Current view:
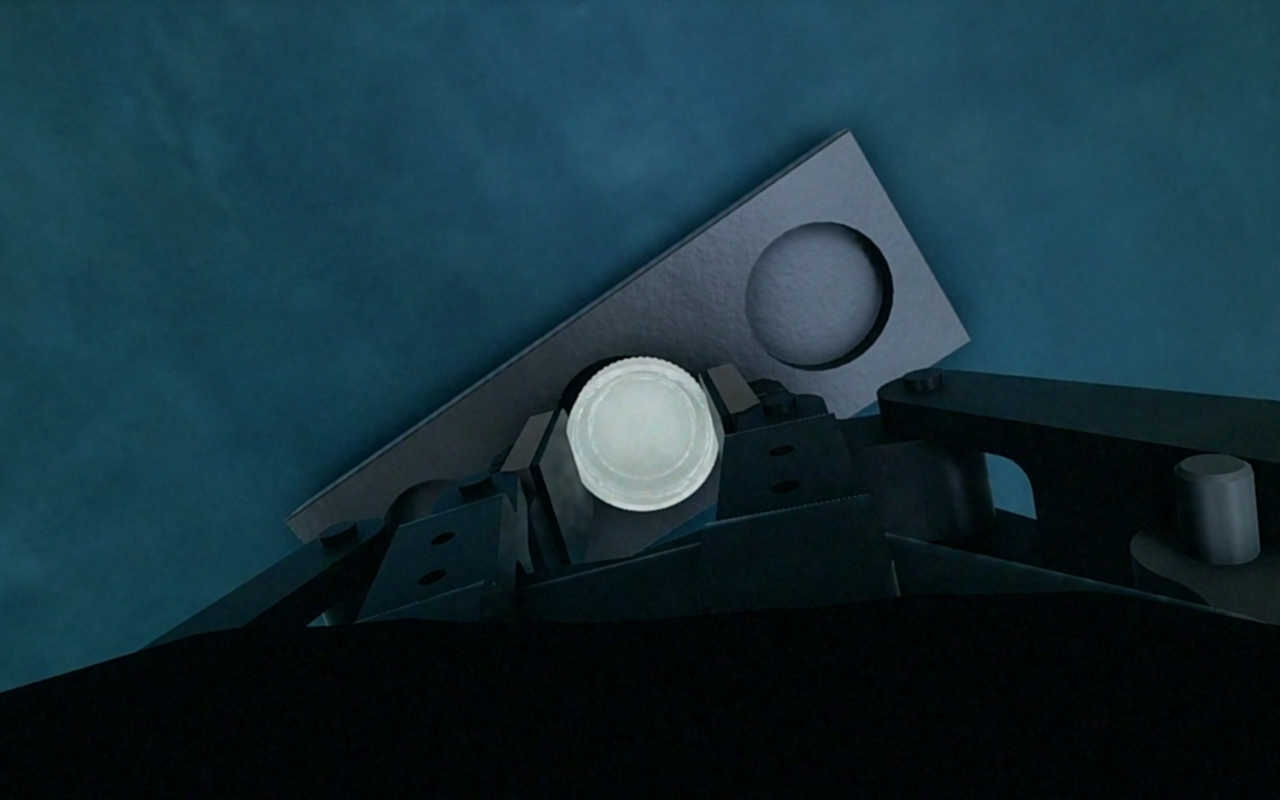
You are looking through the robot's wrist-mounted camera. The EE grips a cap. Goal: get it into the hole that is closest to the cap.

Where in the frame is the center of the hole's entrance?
(626, 426)
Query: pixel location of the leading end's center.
(642, 424)
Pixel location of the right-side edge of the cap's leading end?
(711, 424)
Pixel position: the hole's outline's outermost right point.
(698, 426)
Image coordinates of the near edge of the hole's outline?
(626, 355)
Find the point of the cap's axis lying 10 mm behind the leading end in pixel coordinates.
(642, 438)
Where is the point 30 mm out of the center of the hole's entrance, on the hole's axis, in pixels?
(624, 475)
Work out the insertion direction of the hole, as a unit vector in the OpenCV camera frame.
[-0.01, -0.25, 0.97]
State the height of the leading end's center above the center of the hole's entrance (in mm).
0.7
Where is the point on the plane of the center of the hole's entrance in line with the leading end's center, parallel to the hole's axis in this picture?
(642, 423)
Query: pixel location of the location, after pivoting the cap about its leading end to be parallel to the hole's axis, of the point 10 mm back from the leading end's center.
(642, 438)
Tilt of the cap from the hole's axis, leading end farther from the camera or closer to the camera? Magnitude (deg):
0.3° farther
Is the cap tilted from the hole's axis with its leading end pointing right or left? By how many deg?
0.1° left
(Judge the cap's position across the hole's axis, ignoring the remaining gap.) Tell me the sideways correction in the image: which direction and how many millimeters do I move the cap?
Left, 3.3 mm
